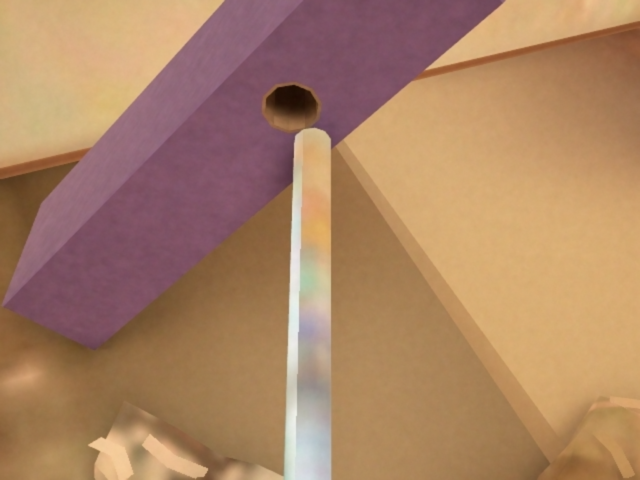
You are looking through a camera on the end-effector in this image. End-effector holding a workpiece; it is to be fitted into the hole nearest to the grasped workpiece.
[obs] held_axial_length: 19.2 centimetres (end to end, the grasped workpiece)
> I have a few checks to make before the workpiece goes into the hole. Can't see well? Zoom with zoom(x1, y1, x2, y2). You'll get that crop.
zoom(110, 20, 380, 290)
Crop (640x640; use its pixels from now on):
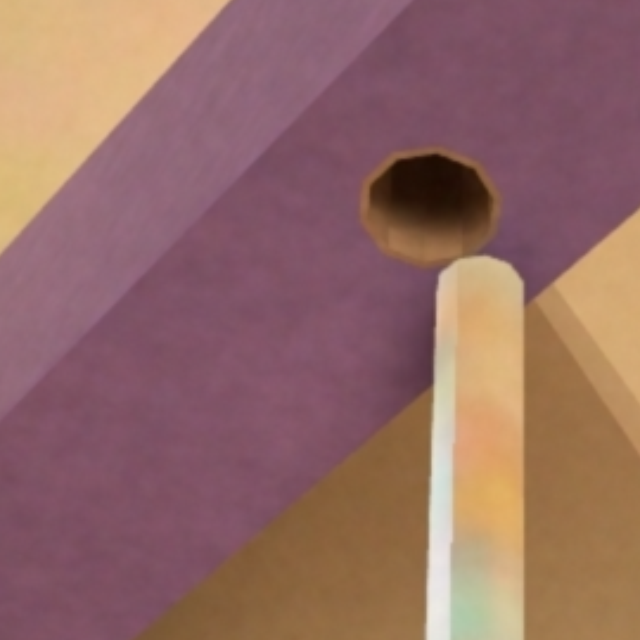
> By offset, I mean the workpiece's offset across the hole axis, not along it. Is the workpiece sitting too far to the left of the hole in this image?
No
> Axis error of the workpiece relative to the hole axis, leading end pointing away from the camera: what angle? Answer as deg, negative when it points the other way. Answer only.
-8.1
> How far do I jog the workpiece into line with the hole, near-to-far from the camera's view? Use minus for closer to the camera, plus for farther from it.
-4.4 mm
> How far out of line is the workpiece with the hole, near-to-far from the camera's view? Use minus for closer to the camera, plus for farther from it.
+4.4 mm
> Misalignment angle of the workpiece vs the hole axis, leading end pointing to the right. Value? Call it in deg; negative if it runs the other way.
1.0
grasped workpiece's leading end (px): (480,272)
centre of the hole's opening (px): (430,208)
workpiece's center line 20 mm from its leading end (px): (477,475)
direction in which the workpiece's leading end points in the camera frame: [0.00, -0.79, 0.62]
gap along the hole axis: 1.9 mm
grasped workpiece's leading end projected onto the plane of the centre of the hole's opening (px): (479,257)
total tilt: 8.2°
